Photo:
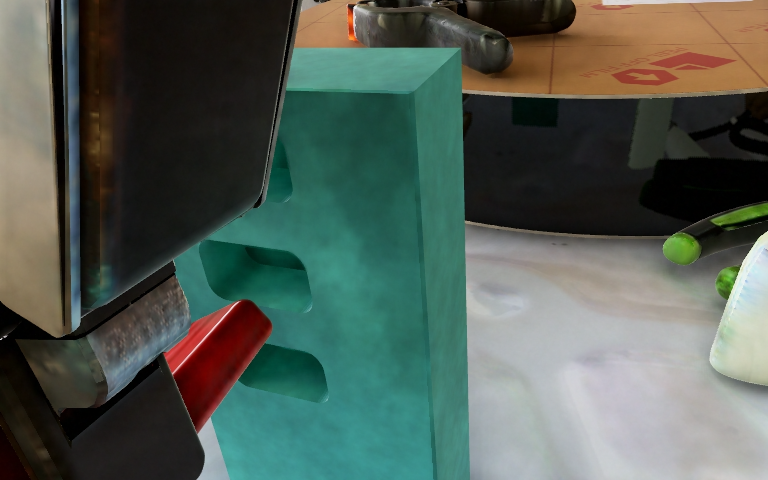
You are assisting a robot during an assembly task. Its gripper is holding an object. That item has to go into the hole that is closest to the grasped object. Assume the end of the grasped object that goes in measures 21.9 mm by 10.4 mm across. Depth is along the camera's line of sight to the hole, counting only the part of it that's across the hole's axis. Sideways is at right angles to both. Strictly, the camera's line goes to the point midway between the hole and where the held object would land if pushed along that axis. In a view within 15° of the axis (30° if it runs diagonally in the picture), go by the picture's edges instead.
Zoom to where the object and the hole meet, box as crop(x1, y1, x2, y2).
crop(140, 180, 430, 470)
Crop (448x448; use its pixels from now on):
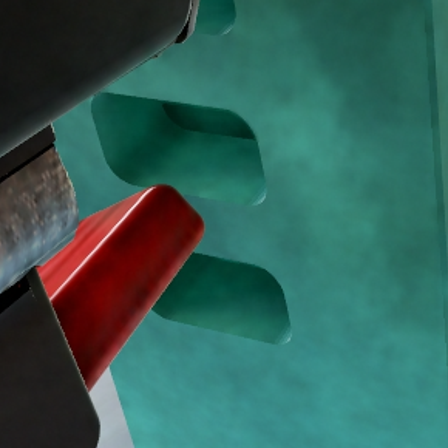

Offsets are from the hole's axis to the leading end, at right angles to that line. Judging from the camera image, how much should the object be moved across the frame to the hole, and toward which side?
3.8 mm toward the left

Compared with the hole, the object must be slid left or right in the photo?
Left

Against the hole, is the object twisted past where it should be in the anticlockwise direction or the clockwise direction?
anticlockwise

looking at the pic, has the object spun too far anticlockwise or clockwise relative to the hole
anticlockwise

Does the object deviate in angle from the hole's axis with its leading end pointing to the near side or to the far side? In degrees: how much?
Near side, 1 degree

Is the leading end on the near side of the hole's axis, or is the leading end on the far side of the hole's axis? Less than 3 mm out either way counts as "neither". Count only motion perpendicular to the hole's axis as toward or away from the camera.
neither

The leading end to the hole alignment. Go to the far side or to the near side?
Near side

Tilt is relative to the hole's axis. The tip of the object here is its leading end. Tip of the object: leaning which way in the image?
Left

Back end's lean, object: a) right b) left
a
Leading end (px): (147, 219)
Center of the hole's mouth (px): (177, 149)
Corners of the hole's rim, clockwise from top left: (85, 89), (253, 112), (270, 209), (110, 181)
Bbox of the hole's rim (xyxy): [85, 89, 270, 209]
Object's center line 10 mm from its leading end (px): (106, 269)
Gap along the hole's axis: 11.5 mm
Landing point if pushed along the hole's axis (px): (190, 172)
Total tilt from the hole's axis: 4 degrees
